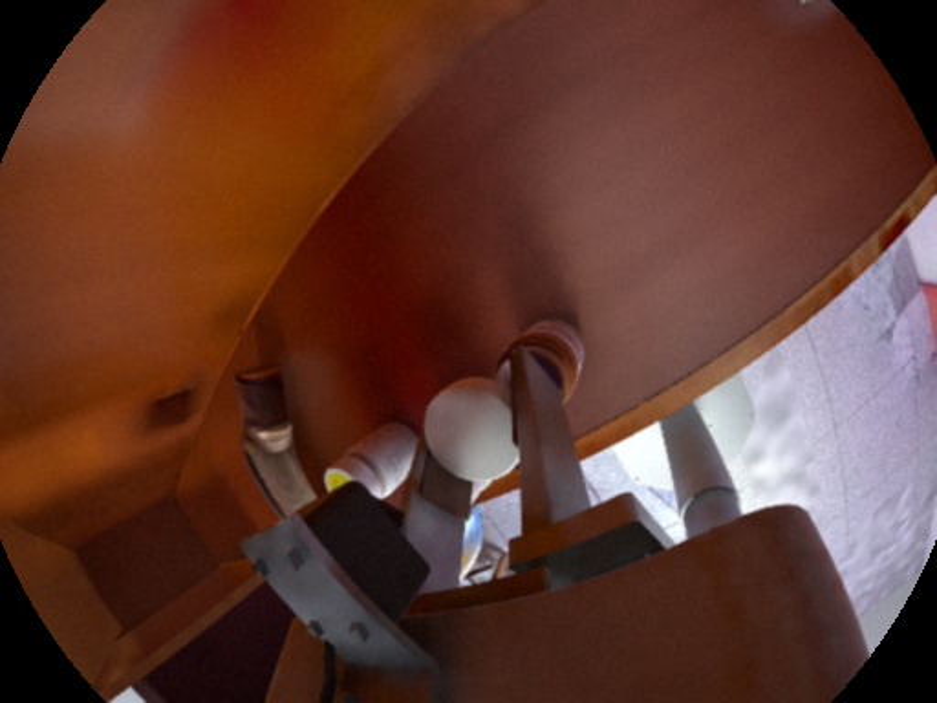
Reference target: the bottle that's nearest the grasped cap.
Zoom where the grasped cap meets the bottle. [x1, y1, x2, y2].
[380, 330, 570, 520]
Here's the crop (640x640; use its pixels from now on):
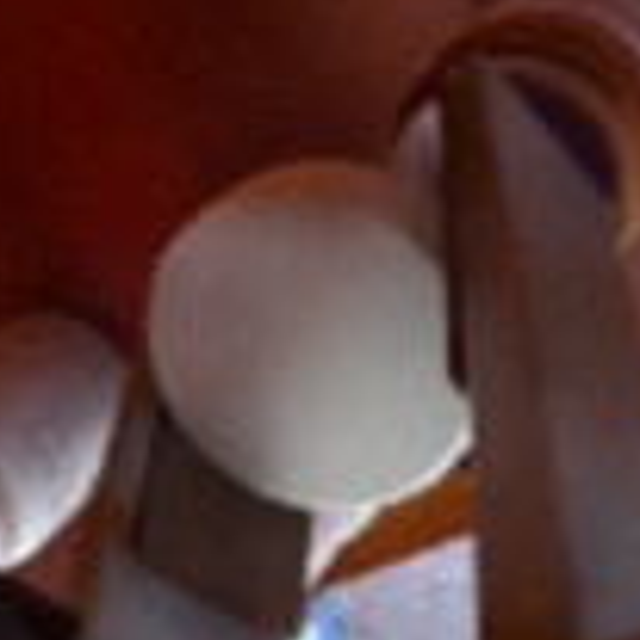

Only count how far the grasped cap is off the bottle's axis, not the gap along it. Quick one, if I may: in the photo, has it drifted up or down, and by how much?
Down, 8.3 mm

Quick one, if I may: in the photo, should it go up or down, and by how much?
Up, 8.3 mm

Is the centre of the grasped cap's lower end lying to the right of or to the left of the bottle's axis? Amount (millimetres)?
left, 11.9 mm

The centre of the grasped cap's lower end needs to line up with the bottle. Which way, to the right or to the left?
right

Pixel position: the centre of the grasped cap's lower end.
(339, 321)

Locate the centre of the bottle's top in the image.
(499, 195)

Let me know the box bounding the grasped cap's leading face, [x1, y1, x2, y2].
[186, 159, 507, 467]

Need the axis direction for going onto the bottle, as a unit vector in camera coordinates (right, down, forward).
[0.38, -0.24, 0.89]

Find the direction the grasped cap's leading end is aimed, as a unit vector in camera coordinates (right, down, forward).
[0.35, -0.19, 0.92]

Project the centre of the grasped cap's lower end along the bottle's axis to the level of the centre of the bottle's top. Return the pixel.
(403, 245)
